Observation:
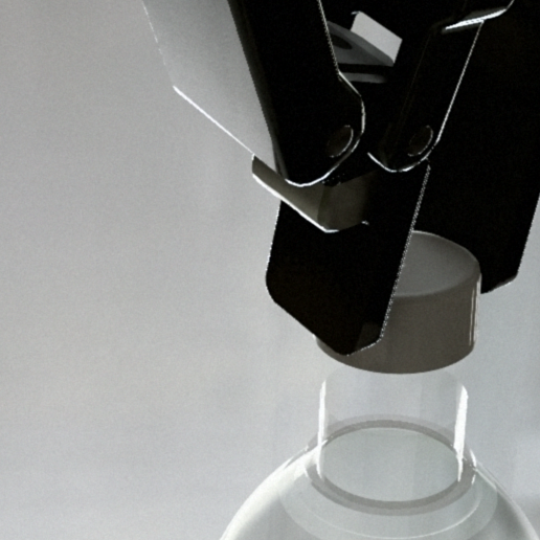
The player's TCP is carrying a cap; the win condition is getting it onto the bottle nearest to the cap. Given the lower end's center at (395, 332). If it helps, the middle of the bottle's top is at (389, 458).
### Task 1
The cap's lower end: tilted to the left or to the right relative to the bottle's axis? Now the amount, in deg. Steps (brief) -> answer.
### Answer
Lower end at (395, 332)
10 mm back along its center line: (397, 279)
If it were straight, that would be at (399, 280)
The difference has a component of 1.5 px to the left
At about 6.13 px/mm, that's 1.5 / 6.13 = 0.2 mm
Its tail end leans asin(0.2 / 10) = 1° that way, so its lower end points to the right
=> right, 1°
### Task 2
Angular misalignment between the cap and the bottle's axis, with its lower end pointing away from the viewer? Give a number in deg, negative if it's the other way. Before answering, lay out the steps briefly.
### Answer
Lower end at (395, 332)
10 mm back along its center line: (397, 279)
If it were straight, that would be at (399, 280)
The difference has a component of 1.2 px away from the viewer
At about 3.06 px/mm, that's 1.2 / 3.06 = 0.4 mm
Its tail end leans asin(0.4 / 10) = 2° that way, so its lower end points toward the viewer
=> -2
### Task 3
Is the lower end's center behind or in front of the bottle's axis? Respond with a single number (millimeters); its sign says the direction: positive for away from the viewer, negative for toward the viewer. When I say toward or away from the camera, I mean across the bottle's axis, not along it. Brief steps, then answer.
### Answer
Lower end at (395, 332), bottle at (389, 458)
Gap along the axis ≈ 16.8 mm
Pushed straight on, it lands at (388, 415)
Its miss has a component of 43.2 px away from the viewer
Scale that way ≈ 3.33 px/mm
Offset = 43.2 / 3.33 = 13.0 mm
=> 13.0
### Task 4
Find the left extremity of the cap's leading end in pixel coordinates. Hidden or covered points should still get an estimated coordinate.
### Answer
(312, 329)
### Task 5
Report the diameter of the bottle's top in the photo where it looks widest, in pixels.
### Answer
173 px
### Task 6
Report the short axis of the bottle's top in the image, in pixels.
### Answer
98 px
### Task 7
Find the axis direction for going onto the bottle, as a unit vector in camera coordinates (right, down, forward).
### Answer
[0.03, 0.80, 0.60]
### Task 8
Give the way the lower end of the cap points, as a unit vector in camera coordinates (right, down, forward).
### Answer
[0.04, 0.83, 0.56]
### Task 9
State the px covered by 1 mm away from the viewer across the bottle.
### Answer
3.4
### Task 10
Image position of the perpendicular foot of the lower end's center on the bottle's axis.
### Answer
(395, 374)
